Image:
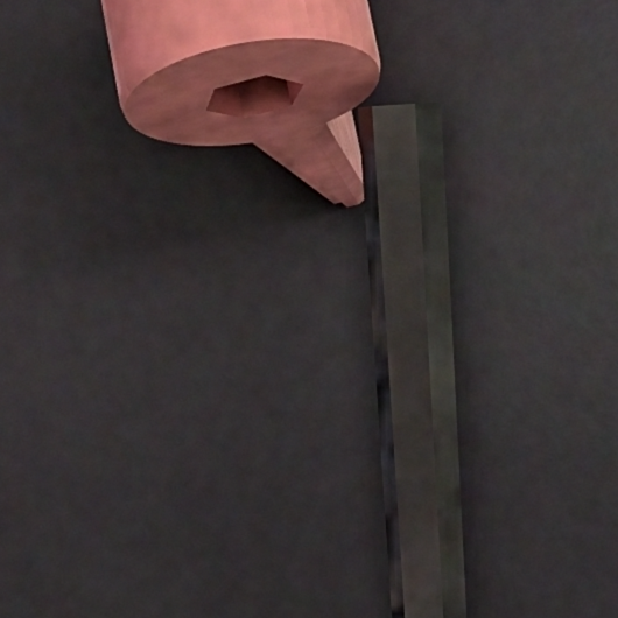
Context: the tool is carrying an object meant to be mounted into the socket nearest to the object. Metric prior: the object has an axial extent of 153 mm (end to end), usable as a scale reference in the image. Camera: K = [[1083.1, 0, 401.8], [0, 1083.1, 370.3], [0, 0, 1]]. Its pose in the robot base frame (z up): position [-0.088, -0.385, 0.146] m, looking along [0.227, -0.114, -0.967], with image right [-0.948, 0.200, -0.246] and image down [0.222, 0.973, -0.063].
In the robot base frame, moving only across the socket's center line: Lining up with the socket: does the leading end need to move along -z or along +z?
+z

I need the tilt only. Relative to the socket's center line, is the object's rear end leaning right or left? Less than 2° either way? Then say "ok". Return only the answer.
Left

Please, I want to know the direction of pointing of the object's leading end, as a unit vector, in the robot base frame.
[-0.21, -0.93, 0.30]

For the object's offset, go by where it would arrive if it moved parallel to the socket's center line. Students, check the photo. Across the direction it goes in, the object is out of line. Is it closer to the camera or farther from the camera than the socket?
Farther

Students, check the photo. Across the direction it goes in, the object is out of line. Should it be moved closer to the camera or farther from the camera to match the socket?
Closer

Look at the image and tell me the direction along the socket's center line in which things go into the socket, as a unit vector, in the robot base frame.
[0.00, -1.00, 0.00]

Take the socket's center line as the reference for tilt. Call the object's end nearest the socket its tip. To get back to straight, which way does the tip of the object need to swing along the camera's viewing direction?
Away from the camera

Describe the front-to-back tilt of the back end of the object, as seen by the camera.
Leaning away from the camera

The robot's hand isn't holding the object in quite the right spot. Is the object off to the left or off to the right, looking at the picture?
It's off to the right.

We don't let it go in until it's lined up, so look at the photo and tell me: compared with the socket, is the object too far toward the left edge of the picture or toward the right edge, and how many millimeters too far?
Toward the right edge, 9.1 mm

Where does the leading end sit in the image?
(399, 104)

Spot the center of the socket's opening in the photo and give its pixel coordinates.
(254, 97)

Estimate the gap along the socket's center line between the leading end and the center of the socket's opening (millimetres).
1.8 mm

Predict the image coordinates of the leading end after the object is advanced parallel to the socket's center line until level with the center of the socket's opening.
(393, 79)
